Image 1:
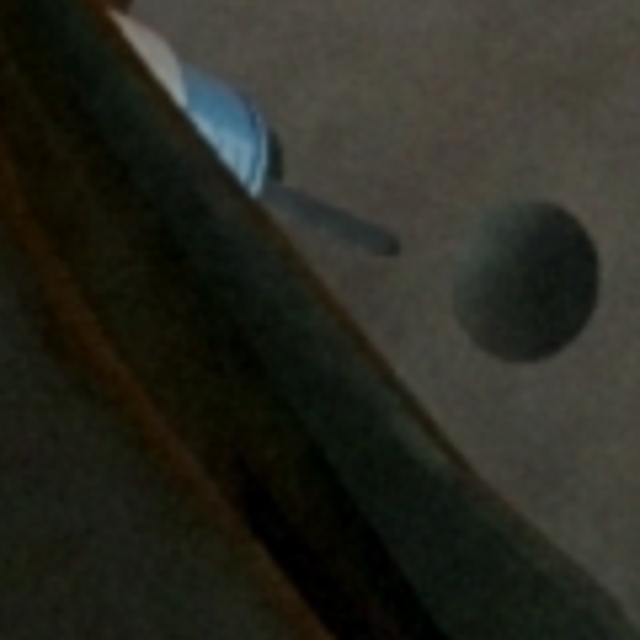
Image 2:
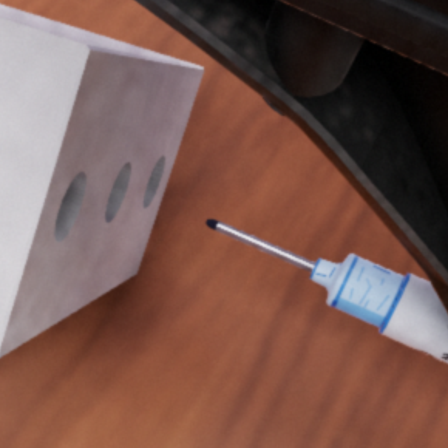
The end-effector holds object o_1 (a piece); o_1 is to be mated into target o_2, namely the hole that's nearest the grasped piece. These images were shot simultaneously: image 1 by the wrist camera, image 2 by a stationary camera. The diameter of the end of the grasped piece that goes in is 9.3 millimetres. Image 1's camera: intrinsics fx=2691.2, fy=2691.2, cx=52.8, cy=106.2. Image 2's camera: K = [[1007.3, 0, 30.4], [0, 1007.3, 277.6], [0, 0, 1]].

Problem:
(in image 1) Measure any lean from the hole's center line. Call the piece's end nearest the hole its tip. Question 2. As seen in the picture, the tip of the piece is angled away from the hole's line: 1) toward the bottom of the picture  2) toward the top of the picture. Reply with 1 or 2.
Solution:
1
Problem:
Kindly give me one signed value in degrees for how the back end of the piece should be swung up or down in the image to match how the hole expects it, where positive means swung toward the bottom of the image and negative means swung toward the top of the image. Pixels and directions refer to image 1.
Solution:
+4°
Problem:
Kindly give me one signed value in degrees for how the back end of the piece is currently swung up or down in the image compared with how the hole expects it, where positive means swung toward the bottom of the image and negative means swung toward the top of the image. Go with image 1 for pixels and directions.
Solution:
-4°
